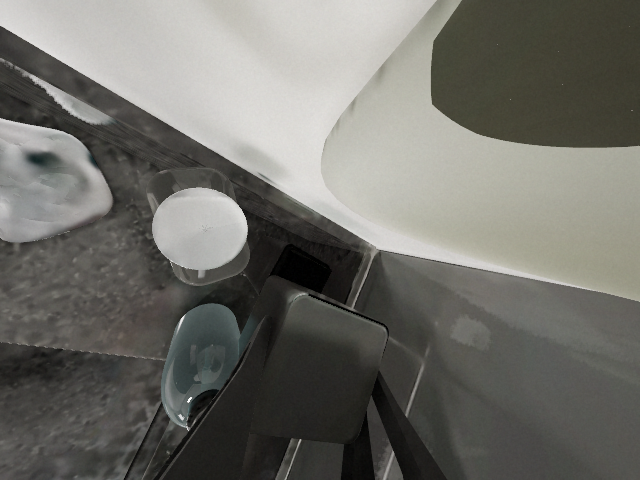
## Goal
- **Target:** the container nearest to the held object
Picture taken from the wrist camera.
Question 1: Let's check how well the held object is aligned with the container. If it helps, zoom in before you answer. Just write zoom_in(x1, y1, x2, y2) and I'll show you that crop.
zoom_in(150, 210, 420, 480)
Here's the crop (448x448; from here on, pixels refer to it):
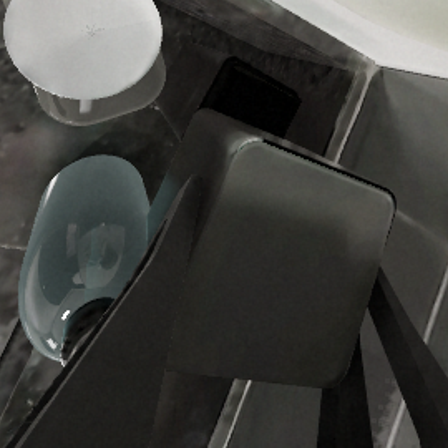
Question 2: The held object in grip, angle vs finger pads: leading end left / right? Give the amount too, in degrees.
Left, 4°
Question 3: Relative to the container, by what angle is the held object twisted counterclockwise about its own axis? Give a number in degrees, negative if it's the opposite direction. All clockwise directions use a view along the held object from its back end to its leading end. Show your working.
Across its leading end, its midline runs from (203, 244) to (252, 126)
Matched to the container, that would run from (199, 243) to (255, 127)
So it's rolled about 3° counterclockwise
Final answer: 3
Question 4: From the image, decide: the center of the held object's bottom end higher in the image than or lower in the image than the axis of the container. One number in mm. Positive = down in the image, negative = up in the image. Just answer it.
21.7
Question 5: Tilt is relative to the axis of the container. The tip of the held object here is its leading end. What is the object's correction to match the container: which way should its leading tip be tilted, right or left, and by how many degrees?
Left, 6 degrees
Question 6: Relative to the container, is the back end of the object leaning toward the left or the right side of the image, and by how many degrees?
Toward the left side, 6 degrees
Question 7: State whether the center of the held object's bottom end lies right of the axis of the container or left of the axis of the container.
Left
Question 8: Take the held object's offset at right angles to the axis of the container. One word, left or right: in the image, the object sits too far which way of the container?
left
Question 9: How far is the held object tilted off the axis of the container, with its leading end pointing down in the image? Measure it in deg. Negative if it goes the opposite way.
9
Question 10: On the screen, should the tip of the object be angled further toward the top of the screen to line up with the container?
Yes
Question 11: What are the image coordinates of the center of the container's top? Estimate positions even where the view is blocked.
(250, 121)
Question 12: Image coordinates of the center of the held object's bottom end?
(228, 183)
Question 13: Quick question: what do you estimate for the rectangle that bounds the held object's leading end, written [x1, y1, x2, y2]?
[140, 103, 300, 258]
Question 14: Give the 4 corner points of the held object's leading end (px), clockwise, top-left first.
(198, 103), (300, 146), (257, 258), (140, 228)
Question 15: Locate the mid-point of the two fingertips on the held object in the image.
(276, 211)
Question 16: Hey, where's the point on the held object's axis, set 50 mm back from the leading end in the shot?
(258, 220)
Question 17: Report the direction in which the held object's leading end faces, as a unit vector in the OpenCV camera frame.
[-0.40, 0.06, 0.92]
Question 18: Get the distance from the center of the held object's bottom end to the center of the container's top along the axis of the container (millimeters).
30.5 mm
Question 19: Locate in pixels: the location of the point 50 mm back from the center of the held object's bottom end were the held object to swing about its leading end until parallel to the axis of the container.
(270, 236)
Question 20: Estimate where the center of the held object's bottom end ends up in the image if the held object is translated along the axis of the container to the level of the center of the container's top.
(211, 161)
